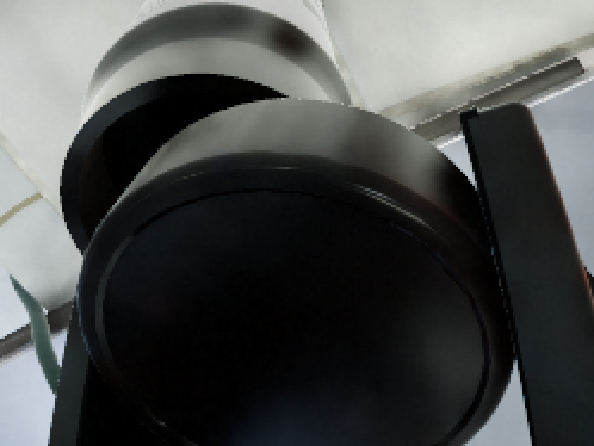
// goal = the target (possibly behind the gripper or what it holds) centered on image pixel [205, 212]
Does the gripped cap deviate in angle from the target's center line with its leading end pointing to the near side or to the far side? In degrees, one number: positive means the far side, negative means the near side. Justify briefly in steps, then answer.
If it were straight, the gripped cap would be seen about 43° from end-on
It's seen about 38° from end-on
Its rear end leans 43 - 38 = 5° to the near side, so its leading end points to the far side
Final answer: 5
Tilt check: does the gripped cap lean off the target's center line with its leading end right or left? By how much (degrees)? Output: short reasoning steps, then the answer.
Leading end at (305, 282)
10 mm back along its center line: (291, 341)
If it were straight, that would be at (309, 348)
The difference has a component of 18.8 px left
At about 9.63 px/mm, that's 18.8 / 9.63 = 2.0 mm
Its rear end leans asin(2.0 / 10) = 12° that way, so its leading end points right
Final answer: 12° right
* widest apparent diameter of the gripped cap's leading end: 383 px
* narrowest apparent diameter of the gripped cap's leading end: 309 px
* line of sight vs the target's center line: 37°
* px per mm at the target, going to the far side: 6.0
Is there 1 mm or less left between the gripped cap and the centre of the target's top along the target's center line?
no
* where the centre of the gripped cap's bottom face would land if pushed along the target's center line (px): (301, 211)
